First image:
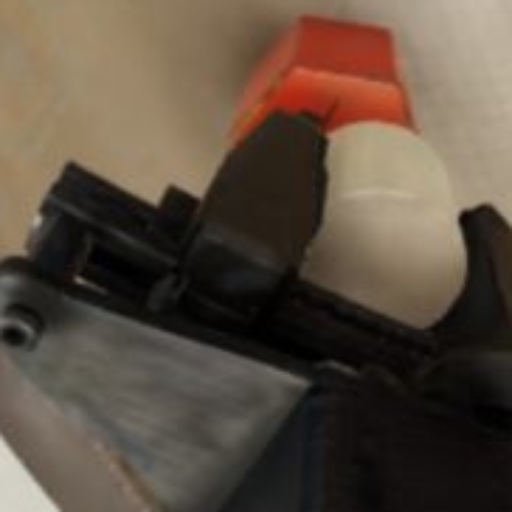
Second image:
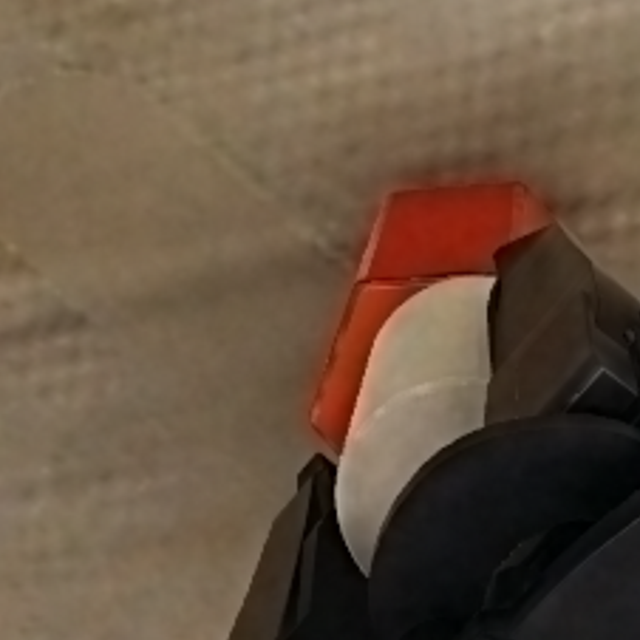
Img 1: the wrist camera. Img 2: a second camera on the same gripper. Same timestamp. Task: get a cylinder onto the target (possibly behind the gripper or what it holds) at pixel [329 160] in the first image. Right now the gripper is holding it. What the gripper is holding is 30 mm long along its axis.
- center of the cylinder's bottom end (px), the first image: [371, 191]
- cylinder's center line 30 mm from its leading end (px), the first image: [376, 271]
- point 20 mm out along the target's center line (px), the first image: [327, 204]
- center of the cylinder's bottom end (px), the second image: [482, 384]
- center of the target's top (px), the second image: [461, 404]
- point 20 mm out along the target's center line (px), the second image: [452, 478]
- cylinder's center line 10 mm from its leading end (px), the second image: [479, 421]
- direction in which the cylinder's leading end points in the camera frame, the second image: [0.12, -0.20, 0.97]
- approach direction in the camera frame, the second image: [0.13, -0.20, 0.97]
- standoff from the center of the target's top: 10.2 mm
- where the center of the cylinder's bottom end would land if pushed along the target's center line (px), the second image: [485, 351]
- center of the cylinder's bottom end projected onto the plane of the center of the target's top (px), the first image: [369, 169]

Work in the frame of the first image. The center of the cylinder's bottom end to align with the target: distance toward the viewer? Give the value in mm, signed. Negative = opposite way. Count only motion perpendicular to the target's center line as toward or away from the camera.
2.0

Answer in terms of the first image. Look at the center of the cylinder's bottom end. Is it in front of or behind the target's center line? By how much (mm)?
behind, 2.0 mm

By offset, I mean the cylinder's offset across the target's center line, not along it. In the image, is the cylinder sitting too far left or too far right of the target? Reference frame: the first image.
Right

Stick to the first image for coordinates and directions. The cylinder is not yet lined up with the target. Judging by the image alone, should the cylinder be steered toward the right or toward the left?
Toward the left

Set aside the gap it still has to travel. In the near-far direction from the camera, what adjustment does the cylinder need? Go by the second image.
Move it farther from the camera.

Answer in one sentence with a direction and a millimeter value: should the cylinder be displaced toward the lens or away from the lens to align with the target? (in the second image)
It should be displaced 8.1 mm away from the lens.

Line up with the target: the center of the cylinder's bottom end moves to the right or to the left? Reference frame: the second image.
left

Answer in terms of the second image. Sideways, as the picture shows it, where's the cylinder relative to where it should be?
Too far right
